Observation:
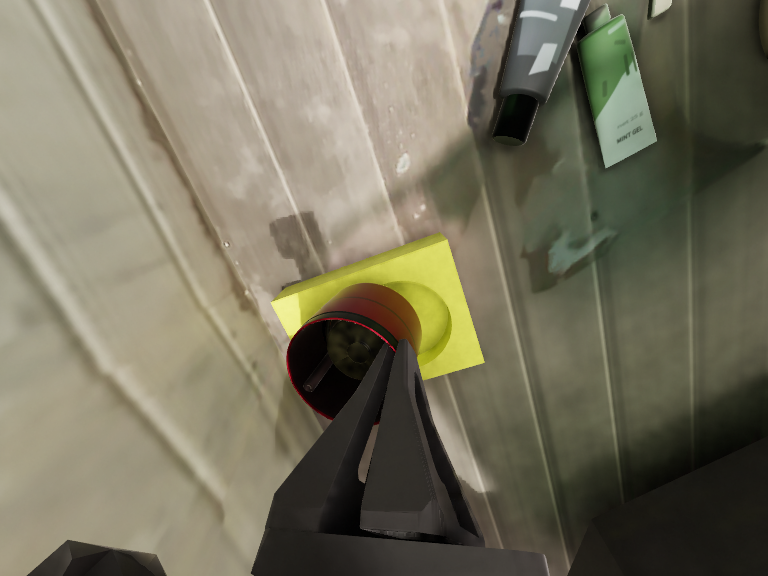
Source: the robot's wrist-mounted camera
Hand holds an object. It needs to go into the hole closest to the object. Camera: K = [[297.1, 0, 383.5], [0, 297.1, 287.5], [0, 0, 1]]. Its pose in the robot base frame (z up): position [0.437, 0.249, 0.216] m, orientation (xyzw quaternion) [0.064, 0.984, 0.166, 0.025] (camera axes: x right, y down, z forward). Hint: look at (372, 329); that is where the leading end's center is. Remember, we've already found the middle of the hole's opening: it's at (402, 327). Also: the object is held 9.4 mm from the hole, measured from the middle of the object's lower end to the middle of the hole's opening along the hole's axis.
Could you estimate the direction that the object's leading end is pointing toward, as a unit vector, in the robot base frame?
[-0.22, 0.00, -0.98]
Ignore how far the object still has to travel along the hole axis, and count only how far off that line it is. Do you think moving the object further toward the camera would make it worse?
Yes
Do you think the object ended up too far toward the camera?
Yes
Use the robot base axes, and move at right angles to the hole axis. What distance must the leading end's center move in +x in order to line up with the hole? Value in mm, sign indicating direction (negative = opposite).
-19.3
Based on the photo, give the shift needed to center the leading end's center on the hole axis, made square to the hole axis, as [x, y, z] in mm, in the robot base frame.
[-19.3, 6.1, 0.0]
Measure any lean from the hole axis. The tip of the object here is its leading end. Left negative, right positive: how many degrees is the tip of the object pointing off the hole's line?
13°
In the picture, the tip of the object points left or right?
right
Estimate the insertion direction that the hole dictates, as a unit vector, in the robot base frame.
[0.00, 0.00, -1.00]
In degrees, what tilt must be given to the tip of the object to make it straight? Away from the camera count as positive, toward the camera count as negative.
+2°
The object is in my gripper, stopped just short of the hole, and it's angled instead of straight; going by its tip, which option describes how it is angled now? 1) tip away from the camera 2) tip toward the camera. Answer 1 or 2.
2
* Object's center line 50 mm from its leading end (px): (344, 375)
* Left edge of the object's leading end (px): (326, 322)
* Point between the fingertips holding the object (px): (400, 346)
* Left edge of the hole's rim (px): (353, 325)
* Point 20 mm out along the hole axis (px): (403, 342)
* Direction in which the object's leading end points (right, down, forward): [0.25, -0.34, 0.91]
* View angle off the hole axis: 27°
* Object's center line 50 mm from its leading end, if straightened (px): (365, 375)
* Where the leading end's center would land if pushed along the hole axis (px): (373, 322)
